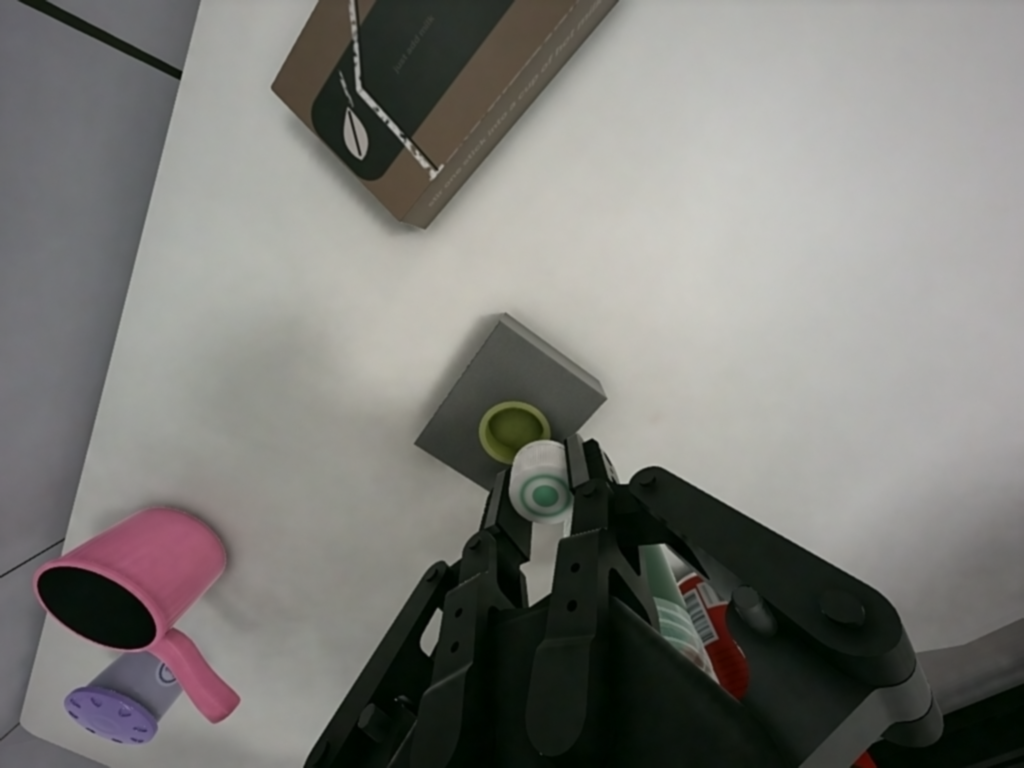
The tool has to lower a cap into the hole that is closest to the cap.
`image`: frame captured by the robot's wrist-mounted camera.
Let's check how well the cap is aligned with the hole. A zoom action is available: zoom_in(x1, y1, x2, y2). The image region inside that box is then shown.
zoom_in(420, 330, 620, 530)
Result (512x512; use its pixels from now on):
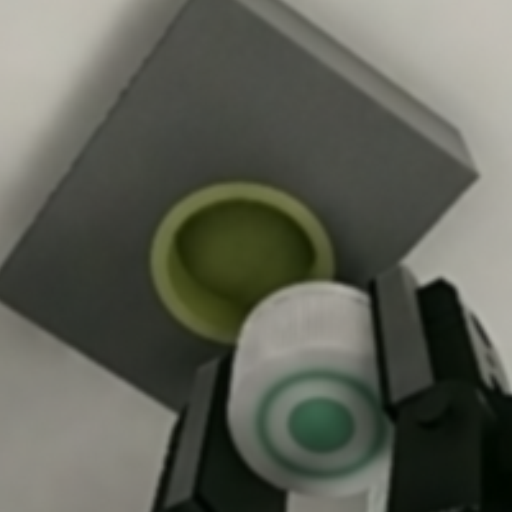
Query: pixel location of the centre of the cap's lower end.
[320, 354]
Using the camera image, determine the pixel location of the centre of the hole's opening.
[241, 267]
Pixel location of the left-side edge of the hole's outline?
[166, 261]
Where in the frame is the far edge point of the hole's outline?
[238, 331]
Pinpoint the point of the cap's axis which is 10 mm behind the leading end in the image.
[320, 388]
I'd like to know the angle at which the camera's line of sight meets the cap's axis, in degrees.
34
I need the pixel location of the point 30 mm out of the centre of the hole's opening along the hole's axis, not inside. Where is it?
[229, 349]
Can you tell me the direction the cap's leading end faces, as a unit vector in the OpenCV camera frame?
[0.09, -0.34, 0.94]
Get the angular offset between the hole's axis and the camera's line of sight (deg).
30
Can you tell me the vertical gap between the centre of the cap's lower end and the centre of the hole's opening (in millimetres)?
28.7
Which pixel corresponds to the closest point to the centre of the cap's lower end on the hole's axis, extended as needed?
[229, 345]
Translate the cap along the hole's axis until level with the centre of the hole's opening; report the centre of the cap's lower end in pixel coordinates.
[319, 274]
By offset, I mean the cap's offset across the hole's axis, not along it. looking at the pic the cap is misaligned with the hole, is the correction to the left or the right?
to the left
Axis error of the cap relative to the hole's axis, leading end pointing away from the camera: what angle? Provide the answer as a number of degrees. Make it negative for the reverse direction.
1
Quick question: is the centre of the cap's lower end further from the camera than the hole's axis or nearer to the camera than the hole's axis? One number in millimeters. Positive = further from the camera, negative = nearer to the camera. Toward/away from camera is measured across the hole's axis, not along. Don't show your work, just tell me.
0.3
